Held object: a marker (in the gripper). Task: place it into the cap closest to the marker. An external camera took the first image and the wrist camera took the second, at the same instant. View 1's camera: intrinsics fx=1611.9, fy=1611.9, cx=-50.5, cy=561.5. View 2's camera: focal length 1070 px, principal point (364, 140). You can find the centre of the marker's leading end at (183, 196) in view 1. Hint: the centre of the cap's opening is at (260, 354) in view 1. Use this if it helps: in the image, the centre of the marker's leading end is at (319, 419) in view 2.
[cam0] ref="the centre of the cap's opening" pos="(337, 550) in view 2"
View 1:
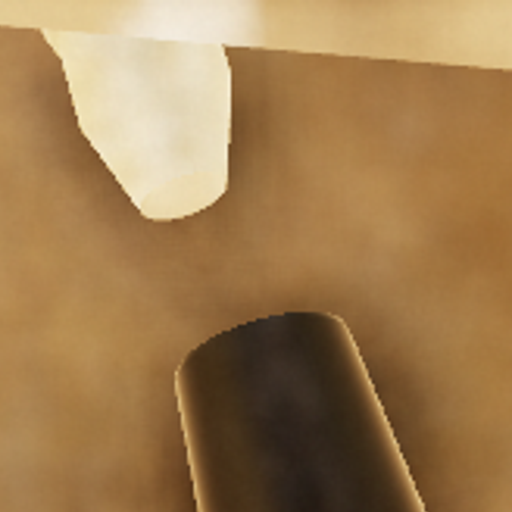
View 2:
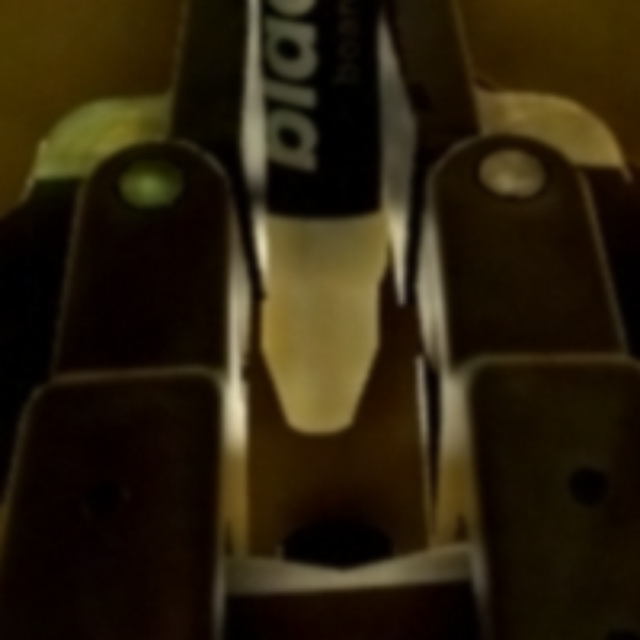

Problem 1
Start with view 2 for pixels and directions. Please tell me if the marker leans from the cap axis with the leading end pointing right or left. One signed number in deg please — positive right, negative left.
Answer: 0.2

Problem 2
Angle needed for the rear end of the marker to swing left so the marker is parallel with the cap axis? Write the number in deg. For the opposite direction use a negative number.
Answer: -0.2

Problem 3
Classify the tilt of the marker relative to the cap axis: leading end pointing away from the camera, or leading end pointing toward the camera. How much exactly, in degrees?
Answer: 0.3° away

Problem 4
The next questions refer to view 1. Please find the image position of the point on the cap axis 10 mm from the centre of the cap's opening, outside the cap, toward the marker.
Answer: (230, 252)

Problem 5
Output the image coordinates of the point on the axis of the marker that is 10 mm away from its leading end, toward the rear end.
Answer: (155, 102)

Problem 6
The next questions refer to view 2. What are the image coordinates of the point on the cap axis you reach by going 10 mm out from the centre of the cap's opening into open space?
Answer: (338, 479)

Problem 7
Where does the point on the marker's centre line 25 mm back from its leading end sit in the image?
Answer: (319, 230)

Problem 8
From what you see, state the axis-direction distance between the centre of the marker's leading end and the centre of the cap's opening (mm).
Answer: 17.4

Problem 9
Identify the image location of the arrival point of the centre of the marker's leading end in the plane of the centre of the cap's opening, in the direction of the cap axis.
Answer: (319, 543)

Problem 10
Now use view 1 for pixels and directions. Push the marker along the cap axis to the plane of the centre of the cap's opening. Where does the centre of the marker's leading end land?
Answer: (233, 369)

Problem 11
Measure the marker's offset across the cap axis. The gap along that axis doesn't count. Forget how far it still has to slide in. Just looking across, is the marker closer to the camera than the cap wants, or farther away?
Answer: farther away

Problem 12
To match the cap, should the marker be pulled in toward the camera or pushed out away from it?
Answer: Pulled in
